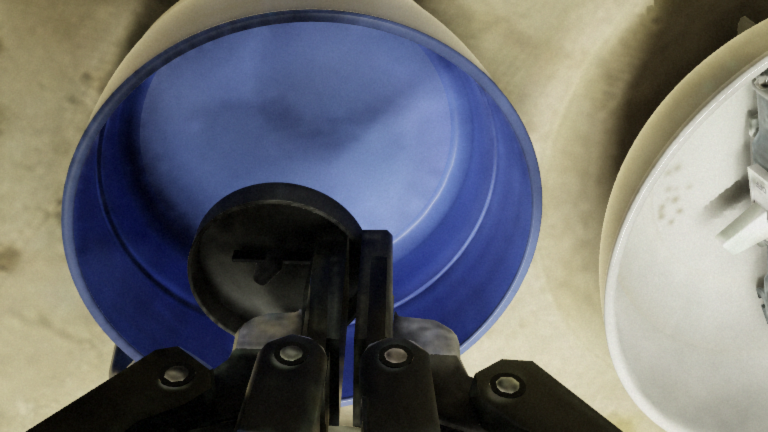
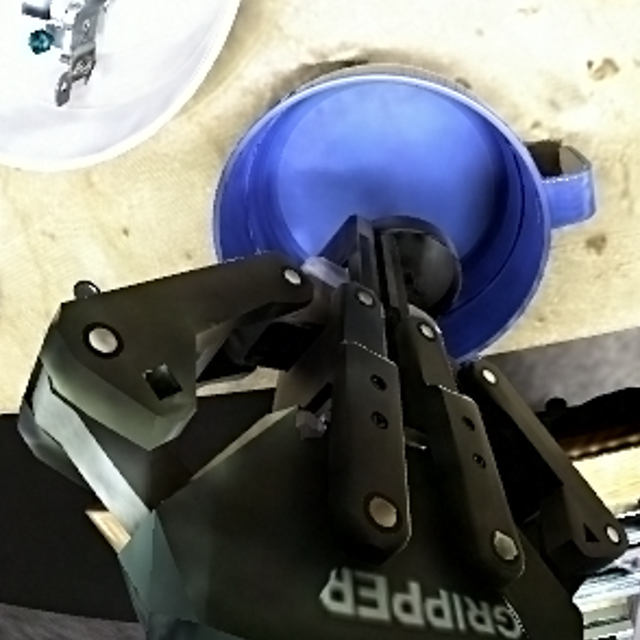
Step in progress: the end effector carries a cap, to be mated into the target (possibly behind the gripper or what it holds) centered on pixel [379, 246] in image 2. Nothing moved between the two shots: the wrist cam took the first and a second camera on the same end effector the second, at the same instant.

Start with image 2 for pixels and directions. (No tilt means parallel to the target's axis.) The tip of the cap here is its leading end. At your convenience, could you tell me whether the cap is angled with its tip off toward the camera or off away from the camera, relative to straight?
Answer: Toward
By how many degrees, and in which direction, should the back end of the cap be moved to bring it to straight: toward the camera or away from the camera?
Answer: 6°, toward the camera
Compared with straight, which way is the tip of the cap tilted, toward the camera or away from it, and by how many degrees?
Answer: Toward the camera, 6°
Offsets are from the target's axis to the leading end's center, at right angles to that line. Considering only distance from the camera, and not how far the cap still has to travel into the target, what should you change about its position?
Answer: Move it closer to the camera
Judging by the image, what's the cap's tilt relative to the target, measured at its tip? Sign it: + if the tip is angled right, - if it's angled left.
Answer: -6°
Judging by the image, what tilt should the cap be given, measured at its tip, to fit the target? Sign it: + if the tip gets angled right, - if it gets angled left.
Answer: 6°
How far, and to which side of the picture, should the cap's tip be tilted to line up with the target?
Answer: 6° to the right
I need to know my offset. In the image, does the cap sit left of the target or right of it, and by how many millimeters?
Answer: Right of it, 5.3 mm
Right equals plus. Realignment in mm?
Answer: -5.3 mm
